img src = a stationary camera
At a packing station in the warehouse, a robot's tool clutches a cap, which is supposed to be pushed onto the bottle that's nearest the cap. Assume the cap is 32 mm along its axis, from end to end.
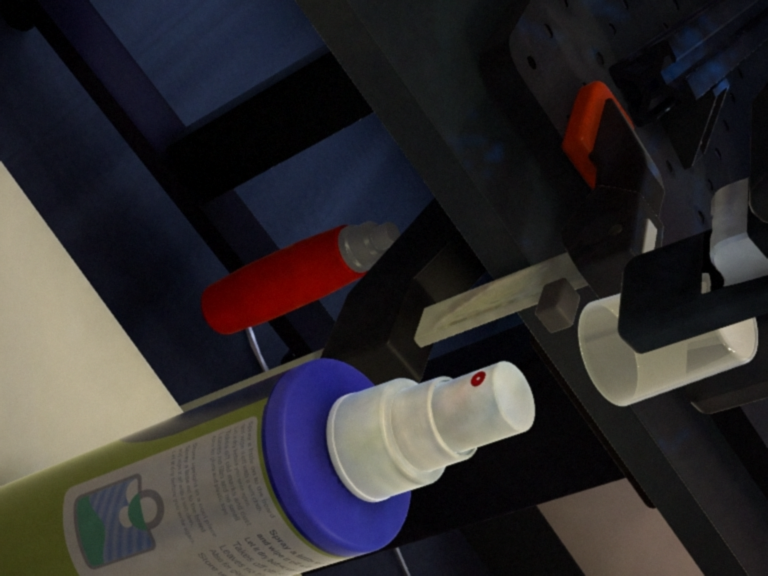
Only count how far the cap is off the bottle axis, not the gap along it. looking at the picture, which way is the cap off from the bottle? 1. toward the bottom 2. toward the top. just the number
2

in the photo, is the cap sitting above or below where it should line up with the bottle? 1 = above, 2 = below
1

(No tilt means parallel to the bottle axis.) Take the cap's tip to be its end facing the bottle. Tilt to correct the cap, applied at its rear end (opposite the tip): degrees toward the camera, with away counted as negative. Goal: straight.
-3°

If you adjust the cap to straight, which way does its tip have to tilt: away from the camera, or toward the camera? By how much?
Toward the camera, 3 degrees

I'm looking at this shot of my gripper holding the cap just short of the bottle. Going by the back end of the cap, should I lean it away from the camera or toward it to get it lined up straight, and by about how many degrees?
Away from the camera, 3°

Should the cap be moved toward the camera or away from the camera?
toward the camera

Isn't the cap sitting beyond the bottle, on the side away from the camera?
Yes
